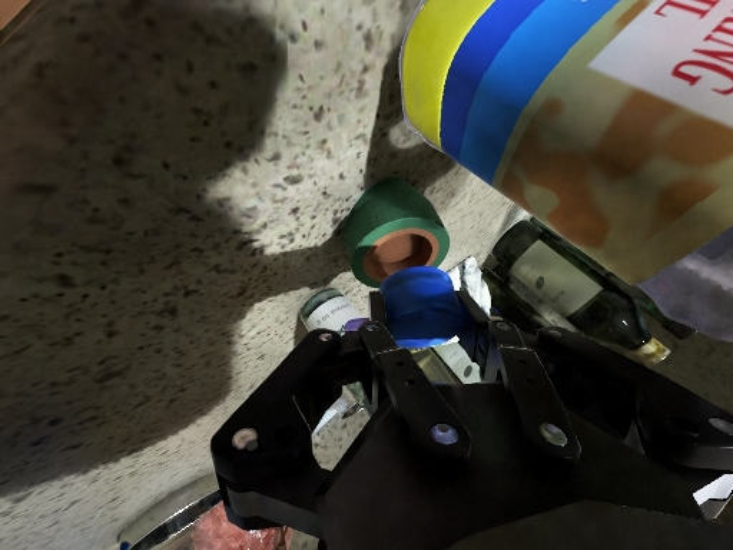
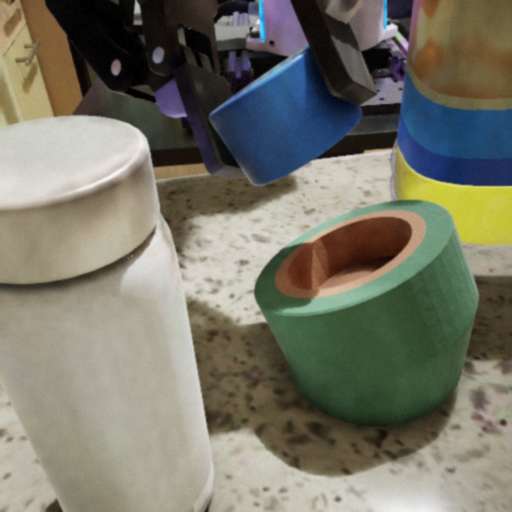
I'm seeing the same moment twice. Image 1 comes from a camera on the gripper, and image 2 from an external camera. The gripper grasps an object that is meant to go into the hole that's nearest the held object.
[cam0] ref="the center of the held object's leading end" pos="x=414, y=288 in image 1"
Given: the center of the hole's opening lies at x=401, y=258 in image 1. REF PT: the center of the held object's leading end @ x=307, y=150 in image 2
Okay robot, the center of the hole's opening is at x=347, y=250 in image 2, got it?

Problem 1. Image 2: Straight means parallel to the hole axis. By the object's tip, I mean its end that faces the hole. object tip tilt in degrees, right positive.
8

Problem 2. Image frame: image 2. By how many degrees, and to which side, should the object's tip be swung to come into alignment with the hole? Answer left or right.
8 degrees, left

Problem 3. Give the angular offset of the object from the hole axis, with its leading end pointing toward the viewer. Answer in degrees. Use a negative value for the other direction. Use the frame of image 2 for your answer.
2

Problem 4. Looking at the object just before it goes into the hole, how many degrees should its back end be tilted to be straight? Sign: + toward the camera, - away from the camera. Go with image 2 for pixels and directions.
+2°

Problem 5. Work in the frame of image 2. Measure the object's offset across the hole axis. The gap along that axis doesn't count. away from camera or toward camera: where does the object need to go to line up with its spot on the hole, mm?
toward camera, 10.9 mm

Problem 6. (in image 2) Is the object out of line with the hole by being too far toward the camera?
No
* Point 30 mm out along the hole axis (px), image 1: x=414, y=294
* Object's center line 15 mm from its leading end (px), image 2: x=282, y=110
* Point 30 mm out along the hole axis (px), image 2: x=310, y=168
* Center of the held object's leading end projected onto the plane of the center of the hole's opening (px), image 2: x=345, y=237
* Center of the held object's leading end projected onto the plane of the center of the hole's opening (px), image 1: x=398, y=247
